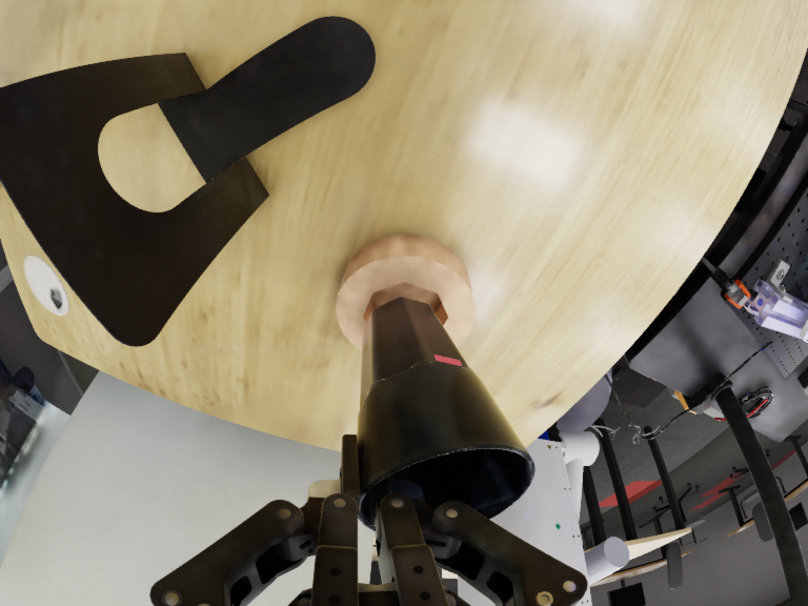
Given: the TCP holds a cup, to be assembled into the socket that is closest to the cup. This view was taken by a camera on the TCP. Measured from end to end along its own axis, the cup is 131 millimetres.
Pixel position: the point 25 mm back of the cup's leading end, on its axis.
(407, 351)

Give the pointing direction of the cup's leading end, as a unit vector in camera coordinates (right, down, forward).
[-0.16, -0.49, 0.86]

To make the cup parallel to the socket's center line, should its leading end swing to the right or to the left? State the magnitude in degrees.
10.3° right

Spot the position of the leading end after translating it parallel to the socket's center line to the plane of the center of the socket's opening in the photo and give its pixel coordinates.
(401, 322)

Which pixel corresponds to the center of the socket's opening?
(405, 317)

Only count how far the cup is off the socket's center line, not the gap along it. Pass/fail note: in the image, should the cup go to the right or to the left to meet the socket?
To the right

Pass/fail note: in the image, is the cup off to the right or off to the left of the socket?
Off to the left

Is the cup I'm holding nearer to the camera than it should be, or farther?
It's farther than it should be.

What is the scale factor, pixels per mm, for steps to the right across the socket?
1.4

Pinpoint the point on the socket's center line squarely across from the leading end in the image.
(405, 324)

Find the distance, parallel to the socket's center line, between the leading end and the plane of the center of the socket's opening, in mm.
7.8 mm

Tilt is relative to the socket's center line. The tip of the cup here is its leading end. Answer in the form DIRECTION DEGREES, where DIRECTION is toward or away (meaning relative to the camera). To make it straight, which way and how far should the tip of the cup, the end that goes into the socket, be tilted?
toward 9.0

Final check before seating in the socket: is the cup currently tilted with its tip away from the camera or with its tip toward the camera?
It is tilted with its tip 9.0° away from the camera.

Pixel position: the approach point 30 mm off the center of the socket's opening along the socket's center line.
(404, 348)

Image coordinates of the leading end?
(401, 329)
